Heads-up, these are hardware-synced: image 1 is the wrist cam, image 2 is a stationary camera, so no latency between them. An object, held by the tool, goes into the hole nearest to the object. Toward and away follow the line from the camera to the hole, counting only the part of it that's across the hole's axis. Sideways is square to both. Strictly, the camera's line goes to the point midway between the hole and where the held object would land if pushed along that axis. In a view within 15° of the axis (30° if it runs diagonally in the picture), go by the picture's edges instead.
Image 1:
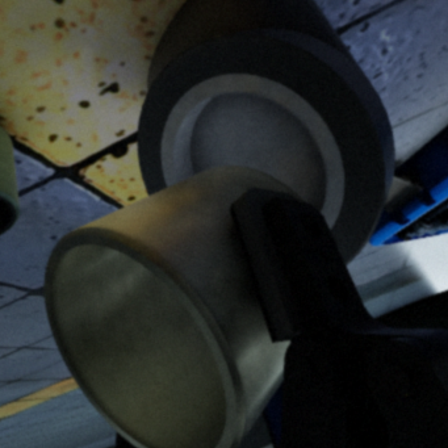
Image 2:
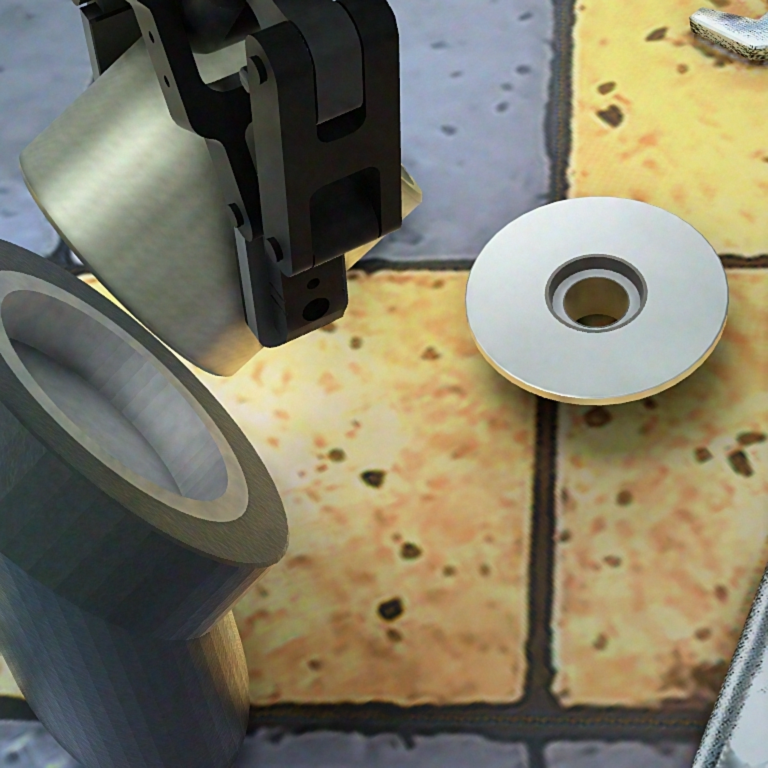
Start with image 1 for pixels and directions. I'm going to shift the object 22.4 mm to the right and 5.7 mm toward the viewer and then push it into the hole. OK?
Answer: Not yet. That move goes the wrong way. Tilt the object's tail end 7 degrees to the right, pivoting on its leading end. Move the object 22.4 mm to the left and 5.7 mm toward the viewer. Then slide it straight in.
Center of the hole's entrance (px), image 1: (242, 175)
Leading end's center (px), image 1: (245, 255)
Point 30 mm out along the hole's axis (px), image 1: (207, 205)
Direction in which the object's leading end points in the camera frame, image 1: [0.57, -0.31, 0.76]
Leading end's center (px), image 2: (125, 266)
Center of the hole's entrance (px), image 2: (117, 393)
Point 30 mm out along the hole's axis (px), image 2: (200, 304)
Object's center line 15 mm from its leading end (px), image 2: (173, 222)
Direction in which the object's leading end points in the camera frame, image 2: [-0.73, 0.67, 0.13]
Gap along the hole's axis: 28.7 mm
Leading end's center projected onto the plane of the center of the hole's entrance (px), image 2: (45, 355)
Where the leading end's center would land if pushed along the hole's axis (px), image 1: (273, 220)
